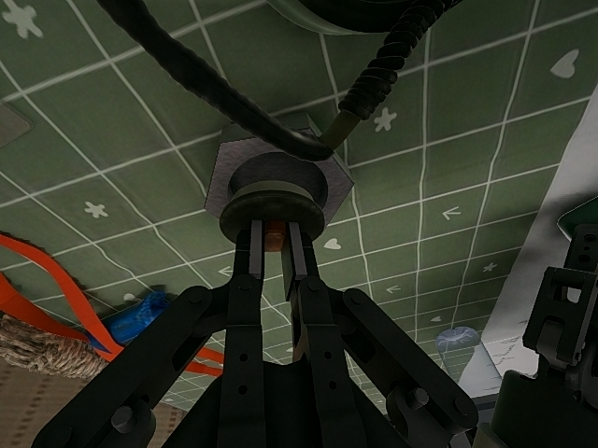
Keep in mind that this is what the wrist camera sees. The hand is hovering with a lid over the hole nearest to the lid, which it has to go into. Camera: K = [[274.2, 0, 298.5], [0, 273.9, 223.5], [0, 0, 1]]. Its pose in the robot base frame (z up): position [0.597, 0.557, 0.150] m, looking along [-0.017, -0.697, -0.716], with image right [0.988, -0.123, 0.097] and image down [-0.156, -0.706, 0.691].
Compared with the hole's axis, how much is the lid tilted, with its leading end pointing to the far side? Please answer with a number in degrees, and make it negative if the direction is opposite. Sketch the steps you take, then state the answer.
If it were straight, the lid would be seen about 40° from end-on
It's seen about 53° from end-on
Its rear end leans 53 - 40 = 13° to the far side, so its leading end points to the near side
Final answer: -13
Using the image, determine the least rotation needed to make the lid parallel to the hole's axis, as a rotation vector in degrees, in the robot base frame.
[-13, 4, 0]
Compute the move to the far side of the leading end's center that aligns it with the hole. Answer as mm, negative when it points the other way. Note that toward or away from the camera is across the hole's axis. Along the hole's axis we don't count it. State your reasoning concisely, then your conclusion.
Leading end at [273, 208], hole at [278, 196]
Gap along the axis ≈ 6.8 mm
Pushed straight in, it lands at [272, 200]
Its miss has a component of 3.7 px to the far side
Scale that way ≈ 1.3 px/mm
Offset = 3.7 / 1.3 = 2.8 mm
Final answer: -2.8
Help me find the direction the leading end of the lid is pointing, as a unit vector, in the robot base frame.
[0.06, 0.22, -0.97]
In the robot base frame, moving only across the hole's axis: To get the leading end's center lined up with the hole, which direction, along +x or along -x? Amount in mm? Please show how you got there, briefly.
Move right ≈ 3.8 mm, along [0.99, -0.14, 0.00]
Move to the far side ≈ -2.9 mm, along [-0.14, -0.99, 0.00]
x: 3.8 × 0.99 + -2.9 × -0.14 = 4.2 mm
Final answer: 4.2 mm +x
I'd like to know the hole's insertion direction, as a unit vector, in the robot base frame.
[0.00, 0.00, -1.00]
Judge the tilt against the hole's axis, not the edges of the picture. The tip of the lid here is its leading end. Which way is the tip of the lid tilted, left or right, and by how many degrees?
Right, 2 degrees
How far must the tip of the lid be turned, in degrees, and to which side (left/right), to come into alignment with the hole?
2 degrees, left
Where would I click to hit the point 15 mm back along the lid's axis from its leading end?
[273, 229]
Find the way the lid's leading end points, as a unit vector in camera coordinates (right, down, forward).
[-0.06, -0.84, 0.55]
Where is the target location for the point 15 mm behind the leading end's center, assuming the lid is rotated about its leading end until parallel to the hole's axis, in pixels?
[273, 225]
